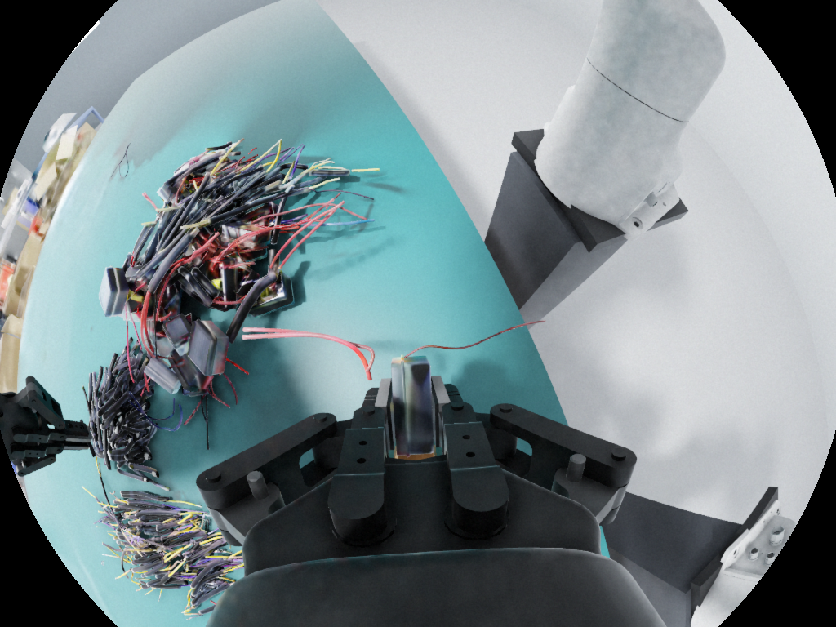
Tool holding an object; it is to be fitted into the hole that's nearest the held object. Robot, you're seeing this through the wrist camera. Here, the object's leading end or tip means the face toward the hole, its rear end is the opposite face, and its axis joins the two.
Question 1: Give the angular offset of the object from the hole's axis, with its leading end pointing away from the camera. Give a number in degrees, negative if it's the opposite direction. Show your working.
If it were straight, the object would be seen about 62° from end-on
It's seen about 64° from end-on
Its rear end leans 64 - 62 = 2° further from the camera, so its leading end points nearer to the camera
Final answer: -2
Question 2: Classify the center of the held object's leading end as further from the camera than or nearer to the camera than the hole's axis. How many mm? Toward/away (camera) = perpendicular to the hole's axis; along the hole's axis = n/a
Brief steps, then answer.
Leading end at (414, 447), hole at (414, 458)
Gap along the axis ≈ 10.0 mm
Pushed straight in, it lands at (415, 463)
Its miss has a component of 5.0 px nearer to the camera
Scale that way ≈ 0.91 px/mm
Offset = 5.0 / 0.91 = 5.5 mm
Final answer: nearer, 5.5 mm
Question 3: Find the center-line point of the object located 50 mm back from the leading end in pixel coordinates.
(408, 352)
